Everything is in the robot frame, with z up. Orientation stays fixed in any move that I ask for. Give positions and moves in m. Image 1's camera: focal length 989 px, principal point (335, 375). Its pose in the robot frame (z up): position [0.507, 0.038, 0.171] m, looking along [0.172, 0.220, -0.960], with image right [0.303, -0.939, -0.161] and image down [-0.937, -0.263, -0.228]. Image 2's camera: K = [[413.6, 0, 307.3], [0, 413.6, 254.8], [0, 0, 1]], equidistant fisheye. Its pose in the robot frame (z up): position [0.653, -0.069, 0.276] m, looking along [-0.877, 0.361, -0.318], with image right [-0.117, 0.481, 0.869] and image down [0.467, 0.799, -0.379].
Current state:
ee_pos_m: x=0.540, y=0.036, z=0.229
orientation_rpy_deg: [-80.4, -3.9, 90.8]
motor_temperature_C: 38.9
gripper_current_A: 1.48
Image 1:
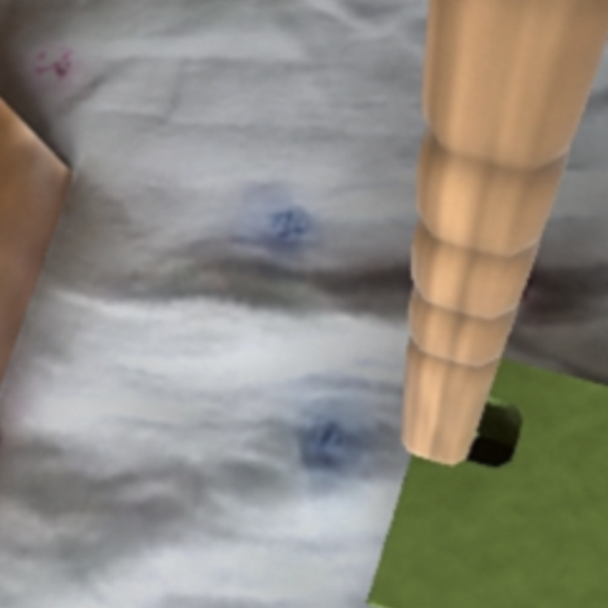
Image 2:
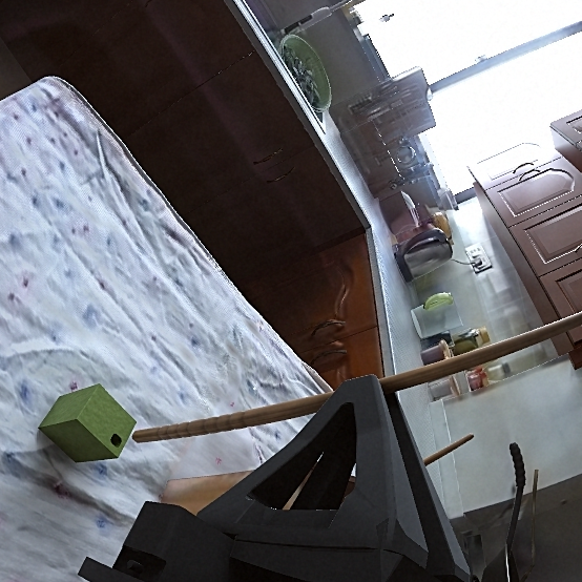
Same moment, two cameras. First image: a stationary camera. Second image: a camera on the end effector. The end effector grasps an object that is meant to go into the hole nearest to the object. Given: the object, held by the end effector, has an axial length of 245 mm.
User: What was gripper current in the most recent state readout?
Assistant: 1.48 A
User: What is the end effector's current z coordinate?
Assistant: 0.229
